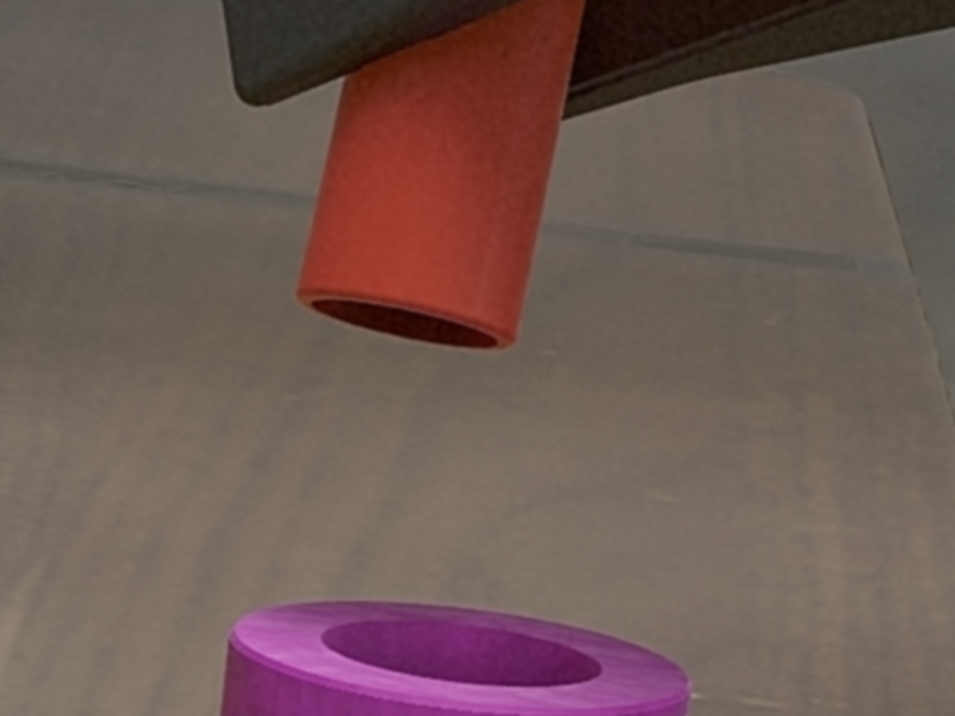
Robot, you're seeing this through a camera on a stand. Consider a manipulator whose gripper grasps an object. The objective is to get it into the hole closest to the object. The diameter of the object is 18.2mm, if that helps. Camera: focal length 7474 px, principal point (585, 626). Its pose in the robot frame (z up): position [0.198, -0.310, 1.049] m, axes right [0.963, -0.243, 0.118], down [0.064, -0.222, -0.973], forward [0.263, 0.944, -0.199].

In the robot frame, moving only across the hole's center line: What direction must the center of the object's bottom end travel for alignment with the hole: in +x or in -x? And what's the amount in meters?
+x, 0.0068 m
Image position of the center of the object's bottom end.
(404, 323)
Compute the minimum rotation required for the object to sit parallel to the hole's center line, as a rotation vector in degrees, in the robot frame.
[16, -10, 0]
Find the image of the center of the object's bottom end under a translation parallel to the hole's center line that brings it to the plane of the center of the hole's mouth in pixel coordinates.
(368, 636)
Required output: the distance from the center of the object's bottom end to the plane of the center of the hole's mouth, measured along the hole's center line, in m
0.0258 m
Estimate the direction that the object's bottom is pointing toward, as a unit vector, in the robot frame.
[-0.16, -0.27, -0.95]
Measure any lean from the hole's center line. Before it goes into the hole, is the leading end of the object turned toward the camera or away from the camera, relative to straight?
toward
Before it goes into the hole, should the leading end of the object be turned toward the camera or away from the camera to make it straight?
away
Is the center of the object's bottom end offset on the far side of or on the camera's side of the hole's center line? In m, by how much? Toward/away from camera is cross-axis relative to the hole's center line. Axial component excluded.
Far side, 0.0022 m
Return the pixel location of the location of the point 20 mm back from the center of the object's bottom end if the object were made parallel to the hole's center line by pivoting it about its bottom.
(433, 77)
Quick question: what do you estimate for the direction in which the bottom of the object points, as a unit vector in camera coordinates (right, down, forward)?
[-0.21, 0.97, -0.11]
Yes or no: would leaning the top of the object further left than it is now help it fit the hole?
yes
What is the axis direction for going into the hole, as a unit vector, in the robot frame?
[0.00, 0.00, -1.00]
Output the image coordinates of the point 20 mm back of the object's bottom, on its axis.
(456, 82)
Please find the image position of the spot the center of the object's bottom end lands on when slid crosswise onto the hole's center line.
(498, 339)
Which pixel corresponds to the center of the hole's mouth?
(461, 653)
